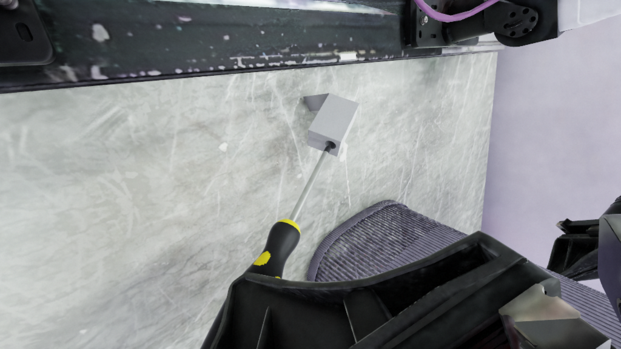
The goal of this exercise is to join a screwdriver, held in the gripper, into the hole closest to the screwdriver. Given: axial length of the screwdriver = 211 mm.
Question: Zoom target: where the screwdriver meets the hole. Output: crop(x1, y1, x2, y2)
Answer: crop(280, 100, 380, 200)
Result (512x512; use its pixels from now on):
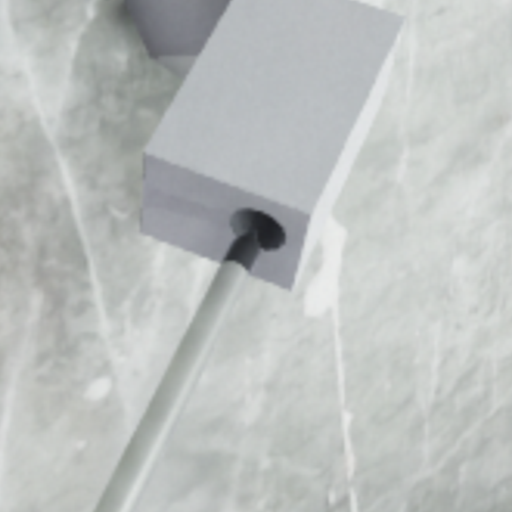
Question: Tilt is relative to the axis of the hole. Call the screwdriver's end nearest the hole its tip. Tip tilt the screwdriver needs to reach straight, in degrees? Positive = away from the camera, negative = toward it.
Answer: -15°
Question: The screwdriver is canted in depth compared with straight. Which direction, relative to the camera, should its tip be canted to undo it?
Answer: Toward the camera
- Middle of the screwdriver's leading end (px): [253, 231]
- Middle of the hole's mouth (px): [257, 229]
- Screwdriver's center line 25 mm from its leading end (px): [215, 309]
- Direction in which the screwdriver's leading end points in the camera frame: [0.33, -0.65, 0.68]
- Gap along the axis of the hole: 0.8 mm
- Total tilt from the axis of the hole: 15°
